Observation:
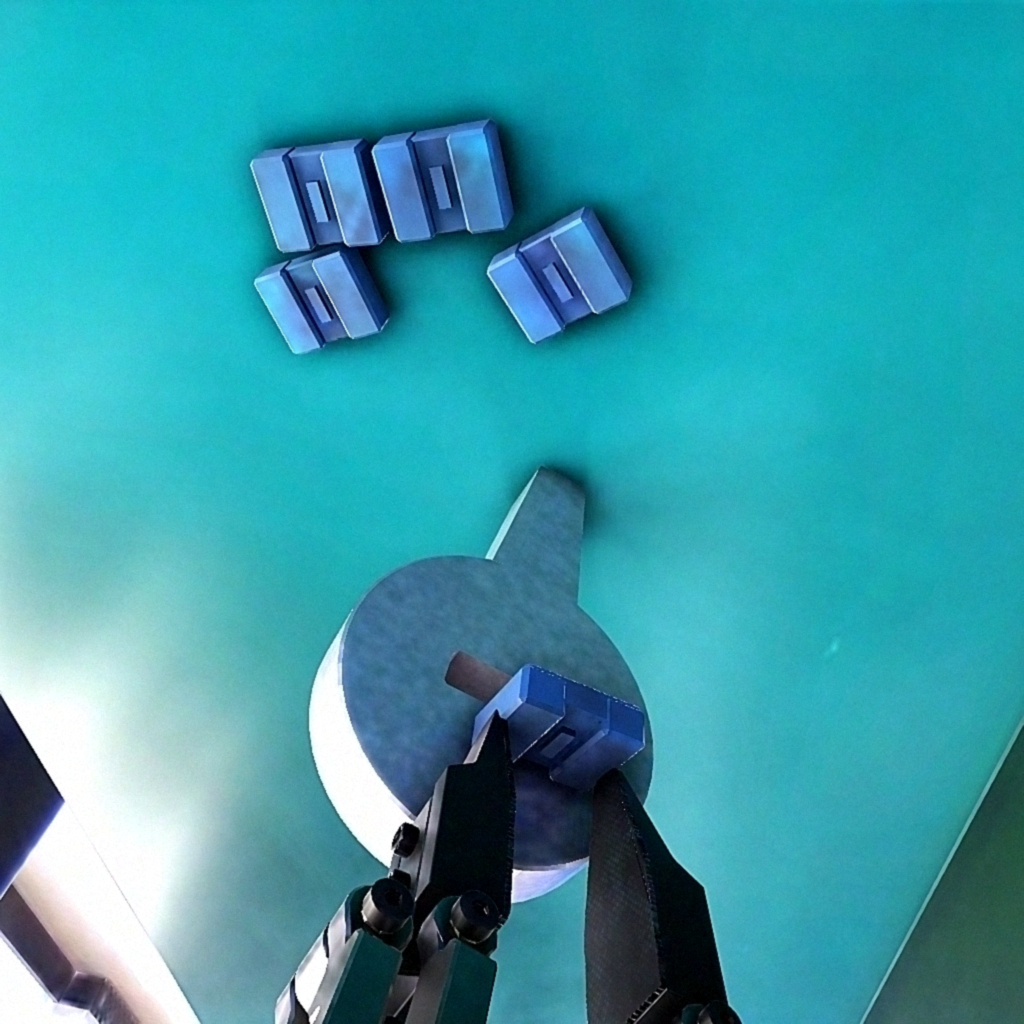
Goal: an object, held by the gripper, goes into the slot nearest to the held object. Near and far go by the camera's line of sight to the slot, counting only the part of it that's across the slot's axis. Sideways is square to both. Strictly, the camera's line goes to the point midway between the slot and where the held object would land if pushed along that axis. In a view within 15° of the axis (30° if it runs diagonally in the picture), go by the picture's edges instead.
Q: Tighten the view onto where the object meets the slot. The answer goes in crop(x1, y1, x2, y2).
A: crop(380, 550, 730, 900)
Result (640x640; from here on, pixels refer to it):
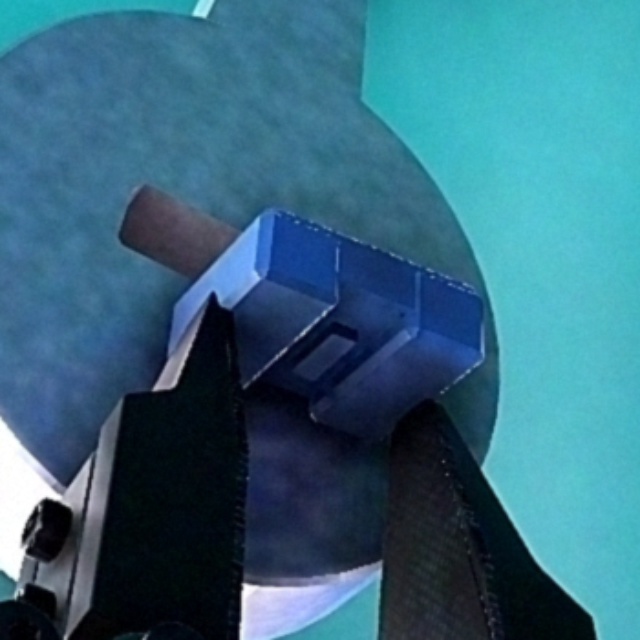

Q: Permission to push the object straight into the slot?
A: Not yet. Turn the object 7 deg clockwise, as seen from its back end. Move the object 13.2 mm left and 8.4 mm farther from the camera. Then slide it straight in.

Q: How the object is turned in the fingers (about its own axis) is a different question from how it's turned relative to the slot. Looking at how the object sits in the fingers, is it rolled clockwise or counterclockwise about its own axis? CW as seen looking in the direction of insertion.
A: counterclockwise
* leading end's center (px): (275, 373)
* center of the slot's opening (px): (231, 262)
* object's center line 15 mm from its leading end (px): (338, 316)
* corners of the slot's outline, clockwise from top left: (137, 178), (340, 281), (327, 347), (115, 241)
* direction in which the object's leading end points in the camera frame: [-0.47, 0.61, 0.64]
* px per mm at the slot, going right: 7.9
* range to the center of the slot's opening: 21.0 cm
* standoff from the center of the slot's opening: 1.0 mm
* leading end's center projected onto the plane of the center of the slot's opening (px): (271, 377)
